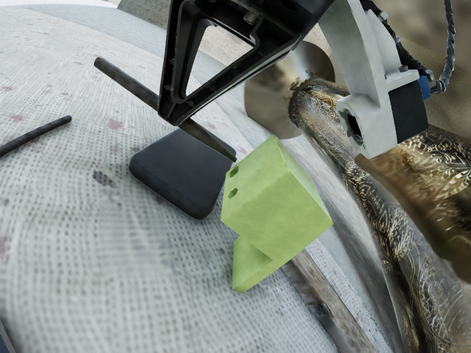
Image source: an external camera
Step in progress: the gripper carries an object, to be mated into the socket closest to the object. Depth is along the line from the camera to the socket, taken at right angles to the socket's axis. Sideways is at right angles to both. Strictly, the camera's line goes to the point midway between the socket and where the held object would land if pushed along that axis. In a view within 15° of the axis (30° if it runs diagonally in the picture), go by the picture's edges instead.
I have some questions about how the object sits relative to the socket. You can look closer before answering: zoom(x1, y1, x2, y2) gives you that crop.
zoom(160, 120, 260, 220)
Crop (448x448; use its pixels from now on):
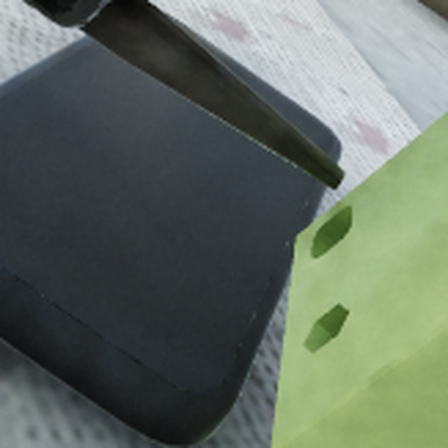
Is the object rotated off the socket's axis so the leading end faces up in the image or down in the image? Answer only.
up
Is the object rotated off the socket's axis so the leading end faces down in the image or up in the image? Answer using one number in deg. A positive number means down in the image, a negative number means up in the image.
-7
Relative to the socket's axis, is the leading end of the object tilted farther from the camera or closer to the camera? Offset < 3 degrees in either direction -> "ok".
closer
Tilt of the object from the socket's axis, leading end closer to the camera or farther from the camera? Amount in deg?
closer, 12 degrees
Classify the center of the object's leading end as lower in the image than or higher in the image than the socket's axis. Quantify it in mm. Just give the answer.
higher, 5.3 mm
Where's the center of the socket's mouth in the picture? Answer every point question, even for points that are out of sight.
(331, 232)
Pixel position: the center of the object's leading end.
(340, 181)
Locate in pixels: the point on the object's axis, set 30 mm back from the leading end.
(146, 38)
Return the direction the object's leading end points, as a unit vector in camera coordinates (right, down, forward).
[0.80, 0.58, 0.14]
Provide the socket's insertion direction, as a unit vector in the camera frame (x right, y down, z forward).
[0.68, 0.64, 0.35]
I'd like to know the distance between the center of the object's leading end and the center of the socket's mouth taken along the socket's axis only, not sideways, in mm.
3.4 mm
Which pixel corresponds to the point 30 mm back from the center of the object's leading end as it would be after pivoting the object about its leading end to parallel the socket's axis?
(165, 12)
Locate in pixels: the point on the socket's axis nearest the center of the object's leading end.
(312, 214)
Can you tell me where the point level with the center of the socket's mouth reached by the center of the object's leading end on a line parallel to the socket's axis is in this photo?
(358, 199)
